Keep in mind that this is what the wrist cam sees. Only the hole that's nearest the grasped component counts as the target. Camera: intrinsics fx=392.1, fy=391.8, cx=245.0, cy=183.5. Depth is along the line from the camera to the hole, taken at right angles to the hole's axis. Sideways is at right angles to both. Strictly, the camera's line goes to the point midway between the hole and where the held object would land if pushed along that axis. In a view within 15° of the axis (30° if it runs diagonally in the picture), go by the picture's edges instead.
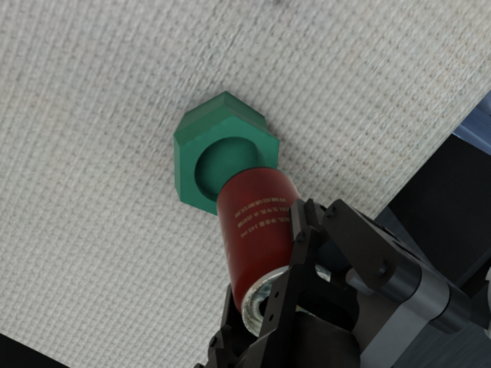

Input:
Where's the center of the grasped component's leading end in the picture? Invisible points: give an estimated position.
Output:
(256, 201)
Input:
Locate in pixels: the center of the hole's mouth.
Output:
(230, 171)
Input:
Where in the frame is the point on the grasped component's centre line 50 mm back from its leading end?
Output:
(274, 252)
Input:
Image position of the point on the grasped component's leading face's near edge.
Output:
(237, 172)
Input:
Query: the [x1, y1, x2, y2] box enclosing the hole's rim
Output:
[194, 136, 264, 203]
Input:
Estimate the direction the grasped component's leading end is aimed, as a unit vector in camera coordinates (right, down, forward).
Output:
[-0.17, -0.52, 0.84]
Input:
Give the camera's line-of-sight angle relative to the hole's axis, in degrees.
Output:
31°
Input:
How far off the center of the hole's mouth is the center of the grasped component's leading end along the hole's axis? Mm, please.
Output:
46.0 mm
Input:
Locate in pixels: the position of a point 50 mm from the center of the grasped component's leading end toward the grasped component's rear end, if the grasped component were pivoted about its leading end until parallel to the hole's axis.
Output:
(288, 246)
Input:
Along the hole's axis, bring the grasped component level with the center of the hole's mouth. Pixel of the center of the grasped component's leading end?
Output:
(235, 170)
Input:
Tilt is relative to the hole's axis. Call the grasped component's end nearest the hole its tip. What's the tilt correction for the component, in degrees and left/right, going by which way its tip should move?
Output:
9° left
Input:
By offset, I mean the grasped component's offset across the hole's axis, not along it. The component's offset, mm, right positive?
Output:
3.1 mm
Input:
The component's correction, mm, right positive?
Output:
-3.1 mm
